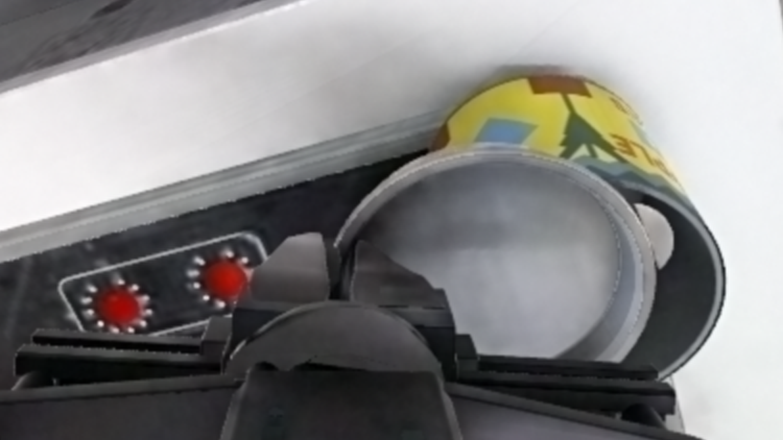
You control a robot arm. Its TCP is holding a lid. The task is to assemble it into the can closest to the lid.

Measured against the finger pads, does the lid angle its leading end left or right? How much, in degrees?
0°
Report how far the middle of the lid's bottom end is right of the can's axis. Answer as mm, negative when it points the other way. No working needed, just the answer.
-18.1
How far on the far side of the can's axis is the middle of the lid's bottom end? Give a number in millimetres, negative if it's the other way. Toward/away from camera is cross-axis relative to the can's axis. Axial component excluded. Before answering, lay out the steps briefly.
Leading end at [482, 264], can at [580, 297]
Gap along the axis ≈ 8.6 mm
Pushed straight in, it lands at [477, 239]
Its miss has a component of 79.9 px towards the camera
Scale that way ≈ 3.71 px/mm
Offset = 79.9 / 3.71 = 21.5 mm
Final answer: -21.5
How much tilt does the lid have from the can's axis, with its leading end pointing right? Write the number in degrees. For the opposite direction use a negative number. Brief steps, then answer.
Leading end at [482, 264]
10 mm back along its center line: [489, 295]
If it were straight, that would be at [488, 295]
The difference has a component of 0.7 px right
At about 5.08 px/mm, that's 0.7 / 5.08 = 0.1 mm
Its rear end leans asin(0.1 / 10) = 1° that way, so its leading end points left
Final answer: -1
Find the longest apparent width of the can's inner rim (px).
269 px
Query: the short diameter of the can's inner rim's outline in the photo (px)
210 px
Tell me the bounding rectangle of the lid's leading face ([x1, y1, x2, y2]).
[343, 141, 623, 372]
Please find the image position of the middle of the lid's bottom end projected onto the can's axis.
[589, 324]
